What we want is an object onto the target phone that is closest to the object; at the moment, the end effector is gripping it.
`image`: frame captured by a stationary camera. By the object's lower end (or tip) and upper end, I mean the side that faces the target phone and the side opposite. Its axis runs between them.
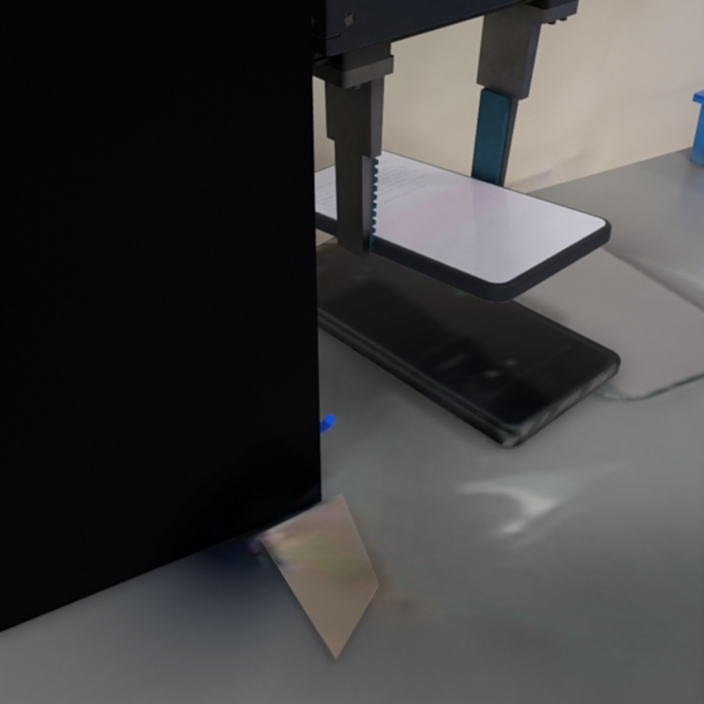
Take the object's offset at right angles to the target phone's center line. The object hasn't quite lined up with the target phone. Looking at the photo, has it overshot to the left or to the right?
It has overshot to the left.
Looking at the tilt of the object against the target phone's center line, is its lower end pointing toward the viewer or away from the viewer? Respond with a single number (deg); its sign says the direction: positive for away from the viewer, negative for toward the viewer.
-3
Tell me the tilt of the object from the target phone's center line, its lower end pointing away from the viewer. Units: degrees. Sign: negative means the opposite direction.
-3
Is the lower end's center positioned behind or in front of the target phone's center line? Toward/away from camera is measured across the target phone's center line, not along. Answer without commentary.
Behind
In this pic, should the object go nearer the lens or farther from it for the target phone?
Nearer
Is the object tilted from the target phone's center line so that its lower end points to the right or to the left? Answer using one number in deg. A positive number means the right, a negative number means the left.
4
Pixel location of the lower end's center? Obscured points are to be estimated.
(428, 221)
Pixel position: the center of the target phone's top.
(424, 309)
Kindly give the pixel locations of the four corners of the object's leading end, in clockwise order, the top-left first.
(260, 206), (377, 159), (618, 238), (500, 309)
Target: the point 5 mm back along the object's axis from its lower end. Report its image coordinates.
(428, 211)
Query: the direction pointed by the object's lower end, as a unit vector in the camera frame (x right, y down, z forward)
[0.06, 0.83, 0.55]
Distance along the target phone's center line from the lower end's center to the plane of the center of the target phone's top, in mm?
43.4 mm
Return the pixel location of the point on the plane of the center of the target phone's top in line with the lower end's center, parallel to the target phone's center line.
(423, 298)
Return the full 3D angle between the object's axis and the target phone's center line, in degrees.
5
